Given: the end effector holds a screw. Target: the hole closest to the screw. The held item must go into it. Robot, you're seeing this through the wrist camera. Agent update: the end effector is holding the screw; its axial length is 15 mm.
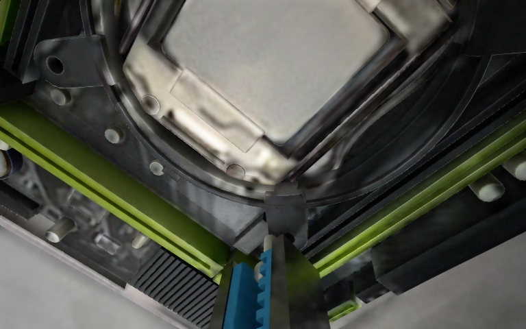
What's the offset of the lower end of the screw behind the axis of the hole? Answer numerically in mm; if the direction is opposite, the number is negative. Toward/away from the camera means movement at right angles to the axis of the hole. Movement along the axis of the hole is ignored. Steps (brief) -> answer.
Leading end at x=270, y=238, hole at x=287, y=238
Gap along the axis ≈ 0.5 mm
Pushed straight in, it lands at x=270, y=237
Its miss has a component of 1.5 px away from the viewer
Scale that way ≈ 2.44 px/mm
Offset = 1.5 / 2.44 = 0.6 mm
=> +0.6
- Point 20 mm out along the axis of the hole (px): x=281, y=294
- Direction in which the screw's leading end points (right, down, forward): [0.04, -0.49, 0.87]
